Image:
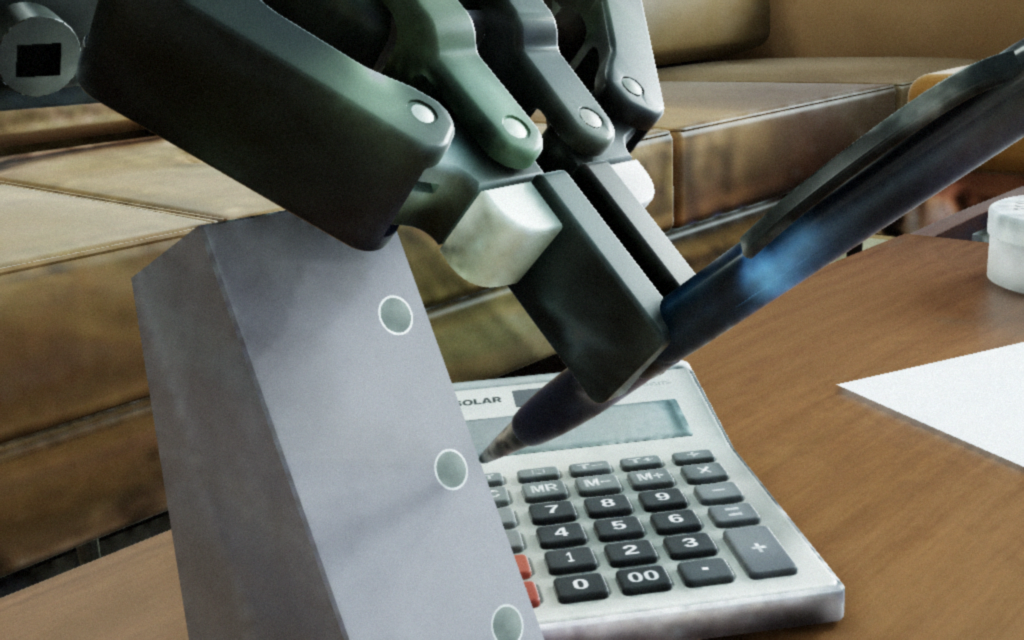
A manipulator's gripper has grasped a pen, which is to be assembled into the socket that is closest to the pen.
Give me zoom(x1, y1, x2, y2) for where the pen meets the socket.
zoom(400, 360, 580, 540)
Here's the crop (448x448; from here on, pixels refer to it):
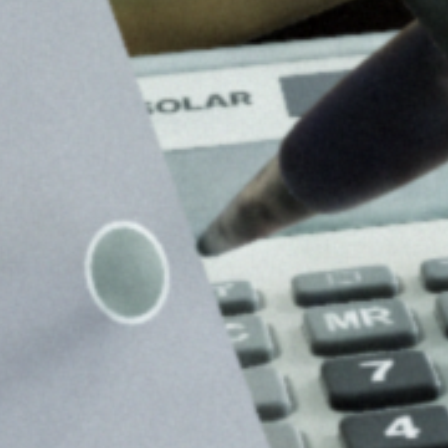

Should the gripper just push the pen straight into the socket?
No. Tilt the pen's tail end 12.5 degrees toward the bottom of the picture, pivoting on its leading end. Move the pen 0.006 m nearer to the camera. Then slide it straight in.

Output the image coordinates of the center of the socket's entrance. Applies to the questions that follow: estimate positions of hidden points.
[127, 272]

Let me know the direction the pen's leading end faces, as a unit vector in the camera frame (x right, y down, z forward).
[-0.55, 0.46, 0.70]

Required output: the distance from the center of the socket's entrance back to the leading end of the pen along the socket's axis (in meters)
0.003 m

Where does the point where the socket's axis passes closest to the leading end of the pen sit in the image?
[145, 267]

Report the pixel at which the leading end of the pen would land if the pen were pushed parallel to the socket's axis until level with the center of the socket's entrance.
[183, 254]
